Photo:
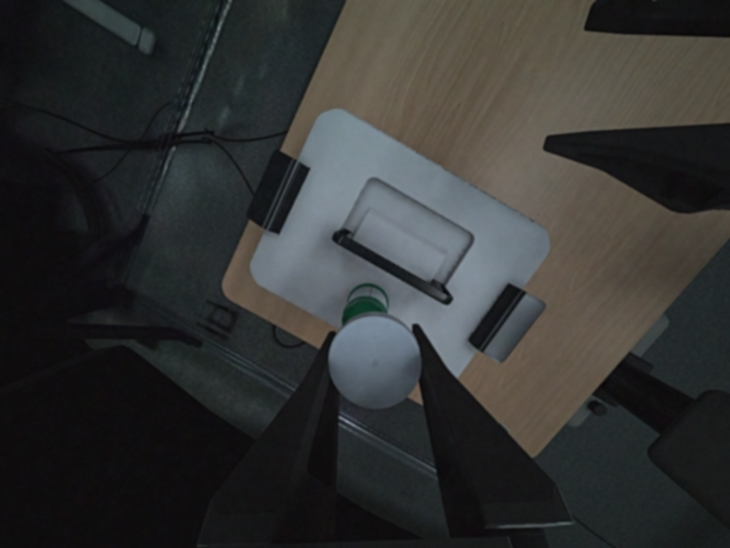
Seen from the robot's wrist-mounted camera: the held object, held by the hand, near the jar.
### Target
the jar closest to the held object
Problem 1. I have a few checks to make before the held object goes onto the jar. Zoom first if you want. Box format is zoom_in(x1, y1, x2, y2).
zoom_in(270, 250, 470, 450)
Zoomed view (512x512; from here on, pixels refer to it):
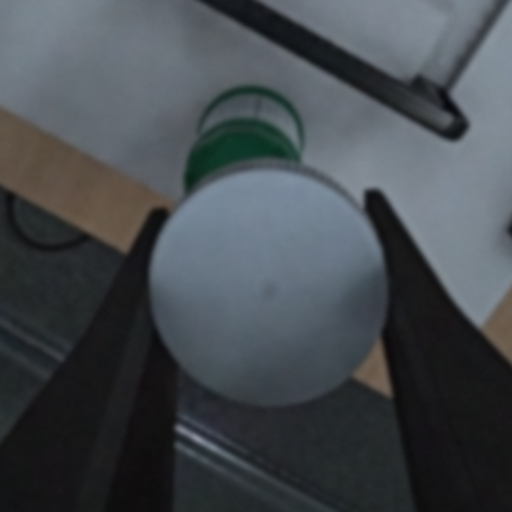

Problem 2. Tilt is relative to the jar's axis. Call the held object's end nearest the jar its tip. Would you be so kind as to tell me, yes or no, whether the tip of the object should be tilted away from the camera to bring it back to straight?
No

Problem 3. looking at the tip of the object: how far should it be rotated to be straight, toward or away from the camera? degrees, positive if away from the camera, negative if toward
-10°

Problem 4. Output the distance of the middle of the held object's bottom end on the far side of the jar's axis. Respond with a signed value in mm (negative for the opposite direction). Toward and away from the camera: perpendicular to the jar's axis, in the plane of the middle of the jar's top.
-12.8

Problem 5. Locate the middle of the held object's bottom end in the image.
(268, 269)

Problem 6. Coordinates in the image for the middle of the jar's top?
(242, 188)

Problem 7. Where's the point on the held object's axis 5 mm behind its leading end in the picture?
(267, 279)

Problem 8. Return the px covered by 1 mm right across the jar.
3.4

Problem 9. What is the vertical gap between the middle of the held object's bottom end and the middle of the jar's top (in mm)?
67.0

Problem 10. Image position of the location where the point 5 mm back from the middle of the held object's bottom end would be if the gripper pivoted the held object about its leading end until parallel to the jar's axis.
(268, 284)

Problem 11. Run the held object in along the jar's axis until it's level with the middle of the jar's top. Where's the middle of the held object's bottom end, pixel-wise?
(274, 150)

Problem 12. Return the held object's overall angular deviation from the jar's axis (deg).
10
